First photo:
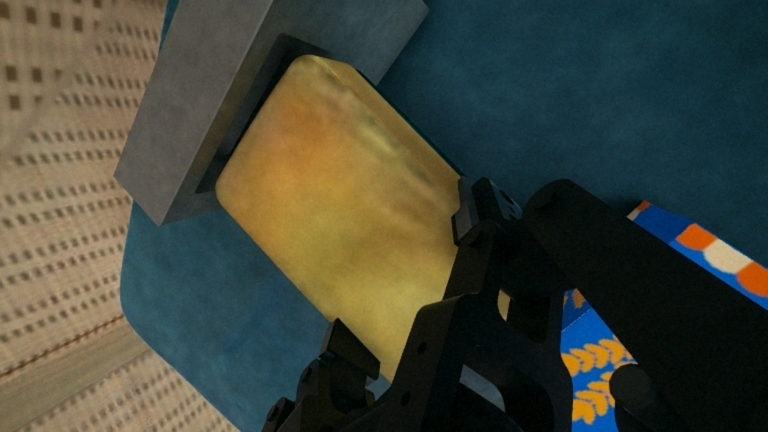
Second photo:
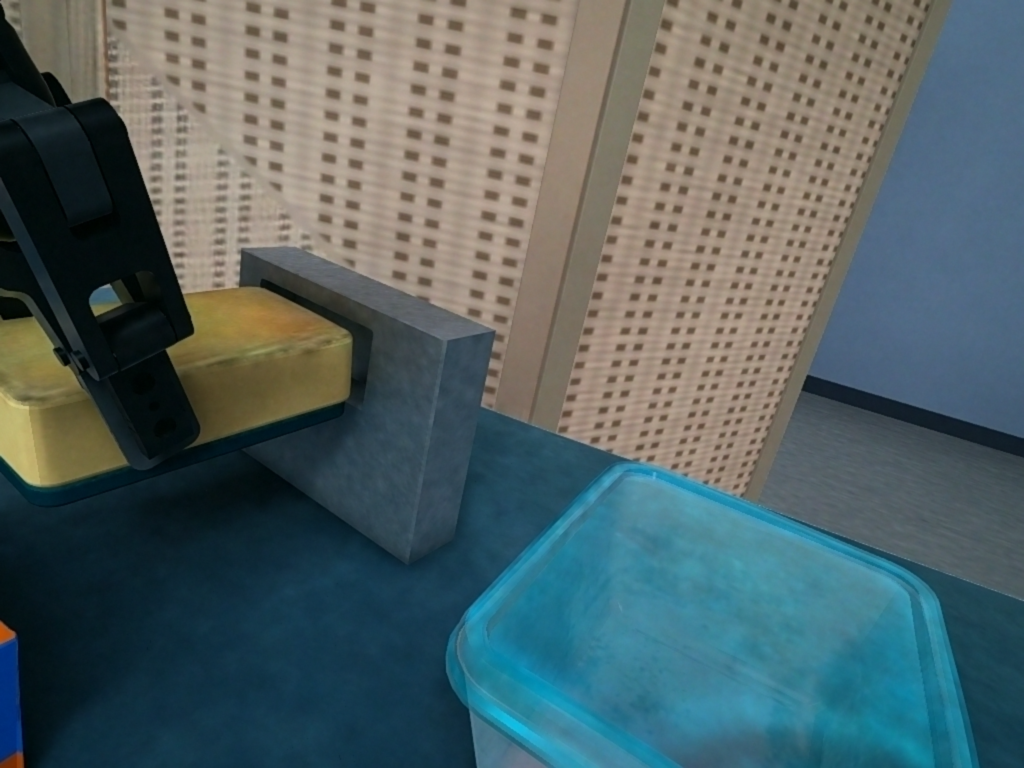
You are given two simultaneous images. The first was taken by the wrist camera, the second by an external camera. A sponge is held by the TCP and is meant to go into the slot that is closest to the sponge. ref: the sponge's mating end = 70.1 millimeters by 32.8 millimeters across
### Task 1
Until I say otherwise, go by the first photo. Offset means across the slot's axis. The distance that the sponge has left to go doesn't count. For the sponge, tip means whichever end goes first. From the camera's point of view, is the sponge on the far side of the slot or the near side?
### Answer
The near side
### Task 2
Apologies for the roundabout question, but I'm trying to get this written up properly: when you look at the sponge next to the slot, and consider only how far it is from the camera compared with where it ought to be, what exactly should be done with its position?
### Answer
Move it farther from the camera
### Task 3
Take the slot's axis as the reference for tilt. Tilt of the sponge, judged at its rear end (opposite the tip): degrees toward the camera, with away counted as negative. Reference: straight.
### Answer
-5°
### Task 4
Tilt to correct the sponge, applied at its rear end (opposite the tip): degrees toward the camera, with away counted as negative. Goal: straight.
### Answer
5°
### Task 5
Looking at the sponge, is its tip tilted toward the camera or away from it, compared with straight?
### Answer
toward
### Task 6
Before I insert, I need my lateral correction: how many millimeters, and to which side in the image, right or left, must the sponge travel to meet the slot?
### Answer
3.0 mm, left
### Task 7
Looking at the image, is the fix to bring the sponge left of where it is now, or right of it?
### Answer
The fix is to bring it left.
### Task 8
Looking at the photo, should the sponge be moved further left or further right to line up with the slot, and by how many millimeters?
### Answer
Further left, 3.0 mm
